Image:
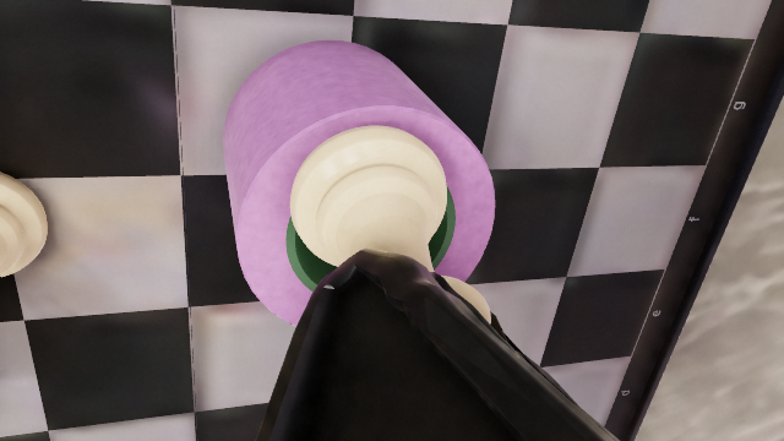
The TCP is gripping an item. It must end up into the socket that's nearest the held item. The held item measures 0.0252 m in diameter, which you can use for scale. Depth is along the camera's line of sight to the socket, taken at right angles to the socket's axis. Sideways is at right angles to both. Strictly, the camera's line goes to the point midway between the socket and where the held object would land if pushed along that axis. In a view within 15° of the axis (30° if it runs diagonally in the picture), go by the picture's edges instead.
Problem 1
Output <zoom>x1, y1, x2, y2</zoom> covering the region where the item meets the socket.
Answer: <zoom>220, 0, 600, 380</zoom>
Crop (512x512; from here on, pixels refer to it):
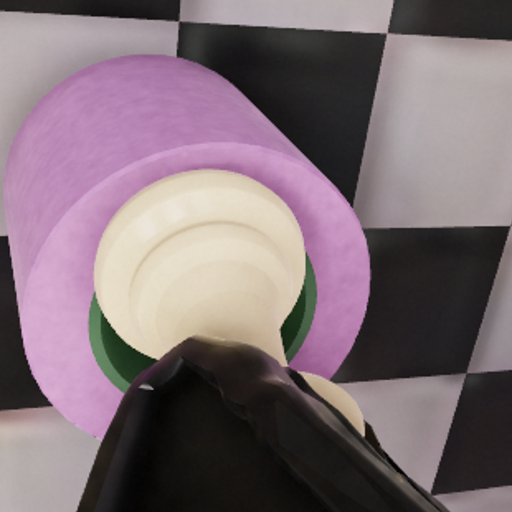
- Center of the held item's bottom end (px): (197, 261)
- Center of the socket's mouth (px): (206, 316)
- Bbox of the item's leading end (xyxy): [93, 165, 297, 344]
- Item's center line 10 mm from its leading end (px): (216, 307)
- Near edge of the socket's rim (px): (162, 233)
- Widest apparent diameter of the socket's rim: 212 px
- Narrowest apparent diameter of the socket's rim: 174 px
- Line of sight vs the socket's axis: 35°
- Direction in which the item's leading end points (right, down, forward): [-0.23, -0.55, 0.80]
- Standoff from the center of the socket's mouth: 1.7 mm
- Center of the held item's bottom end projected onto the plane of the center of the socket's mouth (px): (194, 254)
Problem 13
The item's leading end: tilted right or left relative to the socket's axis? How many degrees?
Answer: 4° right
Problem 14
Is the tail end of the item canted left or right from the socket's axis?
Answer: Left
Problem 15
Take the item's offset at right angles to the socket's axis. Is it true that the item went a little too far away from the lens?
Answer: No
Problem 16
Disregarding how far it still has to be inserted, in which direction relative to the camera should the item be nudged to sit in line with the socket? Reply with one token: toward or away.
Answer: away
